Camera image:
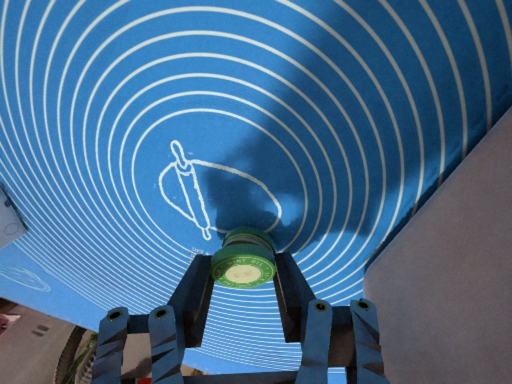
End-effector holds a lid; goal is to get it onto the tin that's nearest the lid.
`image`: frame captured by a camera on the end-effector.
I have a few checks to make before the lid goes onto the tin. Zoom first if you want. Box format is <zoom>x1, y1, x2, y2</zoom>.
<zoom>190, 210, 300, 320</zoom>
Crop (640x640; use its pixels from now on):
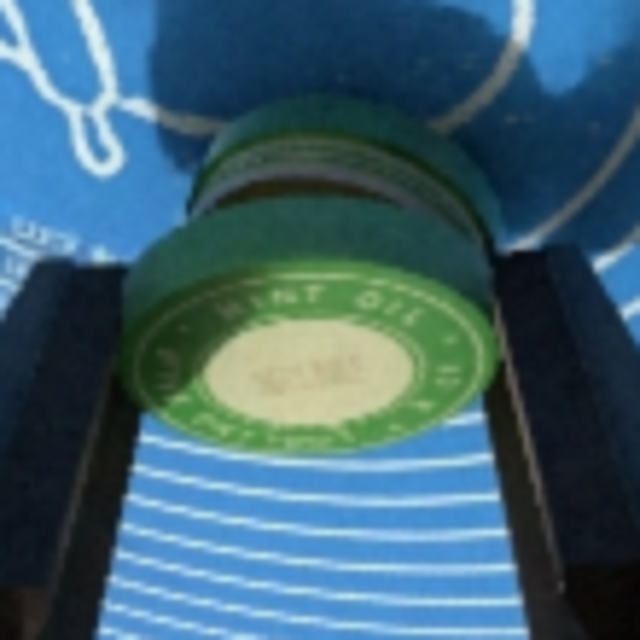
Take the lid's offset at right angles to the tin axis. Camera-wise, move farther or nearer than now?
Farther
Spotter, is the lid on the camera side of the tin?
Yes
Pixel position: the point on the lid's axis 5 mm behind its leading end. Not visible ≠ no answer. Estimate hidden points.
[309, 344]
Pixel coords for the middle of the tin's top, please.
[328, 284]
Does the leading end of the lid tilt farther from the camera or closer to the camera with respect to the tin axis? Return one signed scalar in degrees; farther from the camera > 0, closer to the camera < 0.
-6
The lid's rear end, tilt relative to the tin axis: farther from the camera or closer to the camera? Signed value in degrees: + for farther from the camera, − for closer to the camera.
6
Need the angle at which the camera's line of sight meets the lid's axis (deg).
59°
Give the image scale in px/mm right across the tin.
7.5
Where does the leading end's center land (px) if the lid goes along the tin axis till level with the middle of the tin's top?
[329, 241]
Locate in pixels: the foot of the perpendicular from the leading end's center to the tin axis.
[309, 350]
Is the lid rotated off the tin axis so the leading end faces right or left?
left
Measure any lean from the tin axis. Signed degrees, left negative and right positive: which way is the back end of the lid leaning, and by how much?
+15°
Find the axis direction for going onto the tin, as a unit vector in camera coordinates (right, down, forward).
[0.19, -0.52, 0.83]
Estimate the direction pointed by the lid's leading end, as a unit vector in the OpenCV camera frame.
[-0.04, -0.66, 0.75]
